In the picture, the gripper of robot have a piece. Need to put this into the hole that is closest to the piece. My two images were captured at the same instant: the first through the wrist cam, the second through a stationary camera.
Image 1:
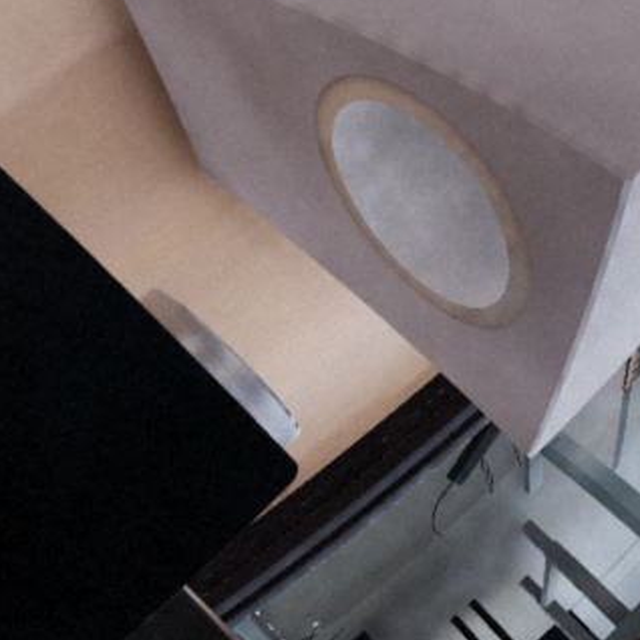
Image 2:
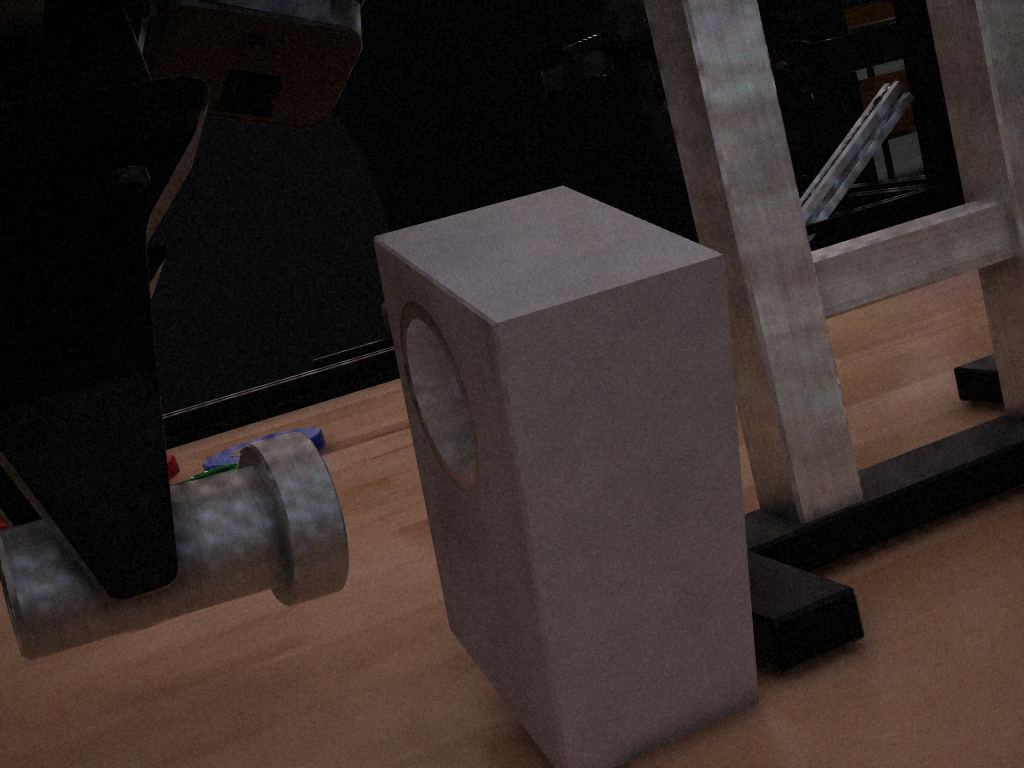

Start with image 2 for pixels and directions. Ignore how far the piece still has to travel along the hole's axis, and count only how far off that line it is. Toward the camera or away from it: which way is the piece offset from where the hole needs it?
Toward

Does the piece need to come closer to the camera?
No.

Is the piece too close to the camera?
Yes.

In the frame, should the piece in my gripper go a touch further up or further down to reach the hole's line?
up

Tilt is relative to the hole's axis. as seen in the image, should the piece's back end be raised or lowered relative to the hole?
it should be lowered.

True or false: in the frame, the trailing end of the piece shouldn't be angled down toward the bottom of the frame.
False

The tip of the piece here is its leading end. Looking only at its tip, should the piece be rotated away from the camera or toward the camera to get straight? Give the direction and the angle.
Toward the camera, 7°

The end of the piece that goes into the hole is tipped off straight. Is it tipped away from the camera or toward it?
away
